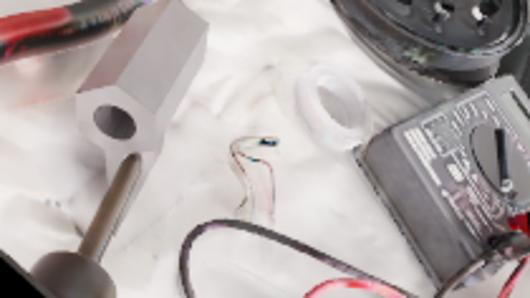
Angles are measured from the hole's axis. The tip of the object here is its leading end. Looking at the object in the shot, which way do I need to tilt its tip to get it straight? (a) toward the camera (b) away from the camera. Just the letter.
a
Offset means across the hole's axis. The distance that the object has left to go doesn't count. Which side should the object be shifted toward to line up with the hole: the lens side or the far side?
the lens side
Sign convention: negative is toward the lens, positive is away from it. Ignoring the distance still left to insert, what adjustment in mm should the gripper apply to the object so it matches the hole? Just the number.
-4
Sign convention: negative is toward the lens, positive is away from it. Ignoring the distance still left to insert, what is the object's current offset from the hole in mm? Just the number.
4
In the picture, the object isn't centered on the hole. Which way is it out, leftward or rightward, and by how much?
Rightward, 10 mm
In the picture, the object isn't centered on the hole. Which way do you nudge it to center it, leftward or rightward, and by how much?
Leftward, 10 mm
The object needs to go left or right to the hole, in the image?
Left
